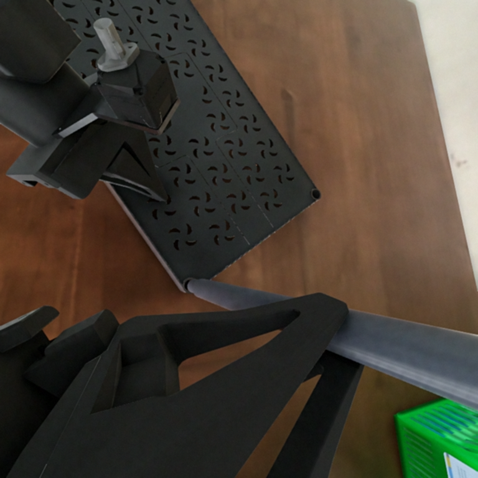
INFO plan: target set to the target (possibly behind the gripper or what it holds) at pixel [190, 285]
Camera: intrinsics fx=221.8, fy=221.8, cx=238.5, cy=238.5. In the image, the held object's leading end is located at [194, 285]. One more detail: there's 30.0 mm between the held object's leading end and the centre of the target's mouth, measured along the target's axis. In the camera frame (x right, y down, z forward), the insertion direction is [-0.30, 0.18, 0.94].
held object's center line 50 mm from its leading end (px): [218, 293]
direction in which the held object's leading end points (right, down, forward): [-0.53, 0.07, 0.85]
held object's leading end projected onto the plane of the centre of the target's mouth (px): [190, 285]
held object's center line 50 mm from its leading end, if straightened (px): [201, 287]
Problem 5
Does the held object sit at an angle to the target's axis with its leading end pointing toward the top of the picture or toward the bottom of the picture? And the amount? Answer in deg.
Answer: up, 5°
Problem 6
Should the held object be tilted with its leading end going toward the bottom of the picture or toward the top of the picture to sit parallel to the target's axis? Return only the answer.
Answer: down
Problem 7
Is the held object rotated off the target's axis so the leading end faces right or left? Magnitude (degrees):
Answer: left, 14°
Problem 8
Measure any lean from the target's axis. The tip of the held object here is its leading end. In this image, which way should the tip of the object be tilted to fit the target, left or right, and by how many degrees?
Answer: Right, 14 degrees
